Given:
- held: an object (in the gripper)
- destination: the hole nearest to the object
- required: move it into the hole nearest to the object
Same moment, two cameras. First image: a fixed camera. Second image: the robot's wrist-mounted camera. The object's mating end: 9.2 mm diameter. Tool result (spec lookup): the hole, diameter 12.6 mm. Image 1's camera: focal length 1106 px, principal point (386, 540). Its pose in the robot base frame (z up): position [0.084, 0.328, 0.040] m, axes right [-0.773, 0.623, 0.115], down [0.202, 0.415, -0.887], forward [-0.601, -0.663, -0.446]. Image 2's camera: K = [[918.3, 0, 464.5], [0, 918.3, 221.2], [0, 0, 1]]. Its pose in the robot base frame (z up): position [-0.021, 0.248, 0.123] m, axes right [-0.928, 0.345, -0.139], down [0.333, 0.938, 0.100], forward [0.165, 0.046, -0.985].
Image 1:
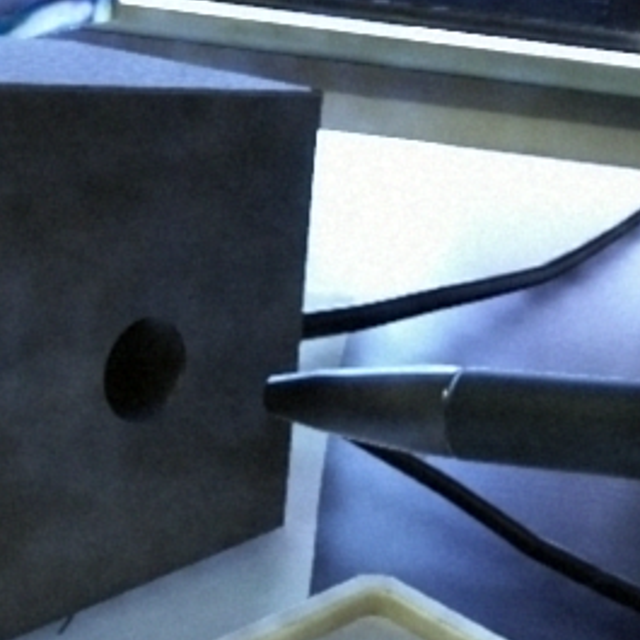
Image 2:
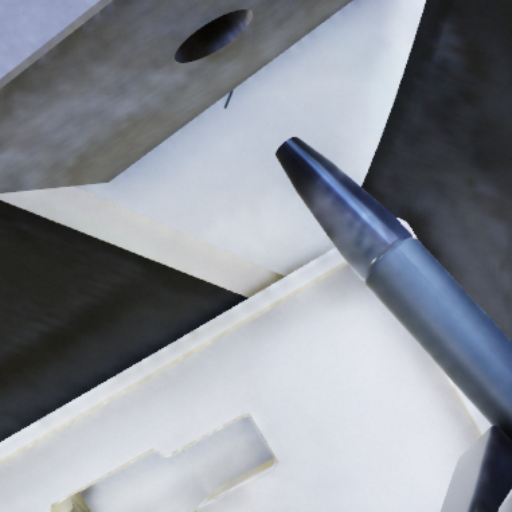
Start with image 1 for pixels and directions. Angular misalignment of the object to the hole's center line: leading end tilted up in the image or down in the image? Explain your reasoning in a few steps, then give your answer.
Leading end at (273, 396)
30 mm back along its center line: (543, 421)
If it were straight, that would be at (513, 489)
The difference has a component of 75.0 px up in the image
At about 10.71 px/mm, that's 75.0 / 10.71 = 7.0 mm
Its tail end leans asin(7.0 / 30) = 13° that way, so its leading end points down in the image
=> down

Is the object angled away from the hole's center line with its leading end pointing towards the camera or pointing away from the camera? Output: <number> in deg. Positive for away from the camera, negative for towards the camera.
-6

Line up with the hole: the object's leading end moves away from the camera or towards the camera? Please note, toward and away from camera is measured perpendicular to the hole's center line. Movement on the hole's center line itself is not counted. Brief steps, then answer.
Image 1: leading end at (273, 396), hole at (146, 370)
Image 2: leading end at (287, 147), hole at (214, 36)
Let g be the gap along the axis, d the offset away from image 1's camera, and s the offset downward in image 1
s ≈ -2.5 mm
In image 1 it looks 13.1 mm out along the axis: 0.72 g + 0.7 d + 0.01 s = 13.1
In image 2 it looks -0.3 mm across the axis (right is positive): 0.99 d - 0.17 s = -0.3
Solving: g = 18.9 mm, d = -0.7 mm
=> away

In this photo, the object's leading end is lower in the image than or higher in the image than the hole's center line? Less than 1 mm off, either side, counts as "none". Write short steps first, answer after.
Leading end at (273, 396), hole at (146, 370)
Gap along the axis ≈ 19.0 mm
Pushed straight in, it lands at (149, 348)
Its miss has a component of 21.9 px up in the image
Scale that way ≈ 8.71 px/mm
Offset = 21.9 / 8.71 = 2.5 mm
=> higher
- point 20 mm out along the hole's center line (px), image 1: (275, 422)
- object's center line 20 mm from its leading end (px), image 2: (382, 251)
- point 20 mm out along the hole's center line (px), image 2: (294, 154)
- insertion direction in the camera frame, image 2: [-0.56, -0.83, 0.00]
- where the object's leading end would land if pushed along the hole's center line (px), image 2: (209, 32)

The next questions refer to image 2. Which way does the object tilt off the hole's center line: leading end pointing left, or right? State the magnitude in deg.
8 degrees left
